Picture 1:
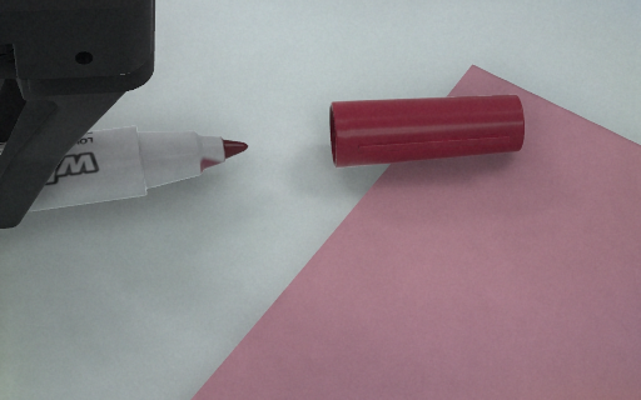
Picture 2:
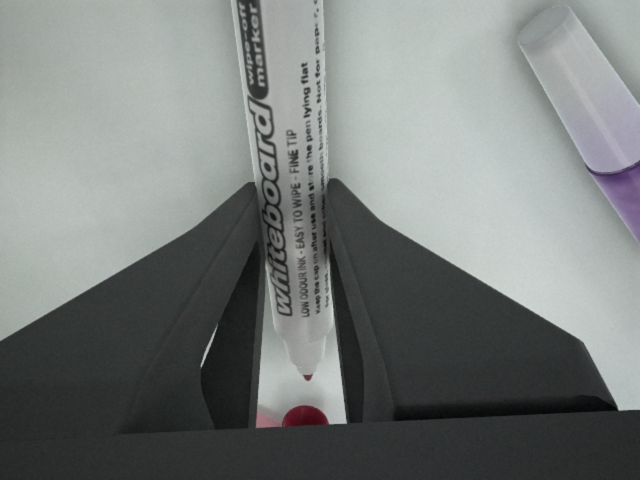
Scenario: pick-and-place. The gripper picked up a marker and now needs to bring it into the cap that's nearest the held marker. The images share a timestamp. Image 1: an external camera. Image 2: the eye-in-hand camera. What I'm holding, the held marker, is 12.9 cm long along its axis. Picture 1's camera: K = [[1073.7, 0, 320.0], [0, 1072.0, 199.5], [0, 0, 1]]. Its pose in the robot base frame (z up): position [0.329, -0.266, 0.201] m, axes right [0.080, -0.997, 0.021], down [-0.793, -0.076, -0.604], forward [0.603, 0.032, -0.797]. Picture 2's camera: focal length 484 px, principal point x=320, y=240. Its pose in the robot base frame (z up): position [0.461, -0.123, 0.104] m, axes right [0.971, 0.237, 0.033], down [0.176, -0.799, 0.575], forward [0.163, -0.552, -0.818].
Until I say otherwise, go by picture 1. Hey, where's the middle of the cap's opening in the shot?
x=332, y=135
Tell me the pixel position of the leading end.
x=249, y=146
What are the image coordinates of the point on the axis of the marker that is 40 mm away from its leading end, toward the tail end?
x=76, y=168
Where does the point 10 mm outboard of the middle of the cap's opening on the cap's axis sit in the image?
x=290, y=137
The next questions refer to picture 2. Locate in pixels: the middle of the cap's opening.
x=305, y=425
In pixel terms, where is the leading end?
x=308, y=380
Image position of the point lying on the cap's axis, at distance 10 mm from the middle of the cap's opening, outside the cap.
x=307, y=405
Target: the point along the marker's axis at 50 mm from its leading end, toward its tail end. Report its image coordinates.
x=297, y=250
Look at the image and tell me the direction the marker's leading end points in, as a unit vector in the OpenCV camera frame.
[0.04, 0.81, 0.58]
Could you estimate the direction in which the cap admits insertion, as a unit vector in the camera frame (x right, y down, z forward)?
[-0.06, 0.82, 0.57]
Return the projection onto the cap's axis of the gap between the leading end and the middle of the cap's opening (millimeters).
19.7 mm
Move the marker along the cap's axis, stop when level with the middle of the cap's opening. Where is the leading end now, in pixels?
x=305, y=419
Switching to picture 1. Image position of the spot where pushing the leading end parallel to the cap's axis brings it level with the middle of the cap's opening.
x=332, y=140
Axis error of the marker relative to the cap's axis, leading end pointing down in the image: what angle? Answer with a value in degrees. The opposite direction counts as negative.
-3.8
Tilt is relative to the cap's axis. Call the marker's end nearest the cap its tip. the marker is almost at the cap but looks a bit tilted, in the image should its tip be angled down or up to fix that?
its tip should be angled down.
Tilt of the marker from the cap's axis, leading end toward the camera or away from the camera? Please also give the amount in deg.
Away, 4.5°
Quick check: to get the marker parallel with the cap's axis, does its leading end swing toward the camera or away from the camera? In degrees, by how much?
Toward, 4.5°
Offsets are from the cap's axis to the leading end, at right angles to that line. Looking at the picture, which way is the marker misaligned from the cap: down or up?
Down
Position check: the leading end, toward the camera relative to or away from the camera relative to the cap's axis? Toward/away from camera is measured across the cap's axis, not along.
Away
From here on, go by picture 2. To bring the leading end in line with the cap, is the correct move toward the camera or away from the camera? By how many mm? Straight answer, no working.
Toward, 2.0 mm
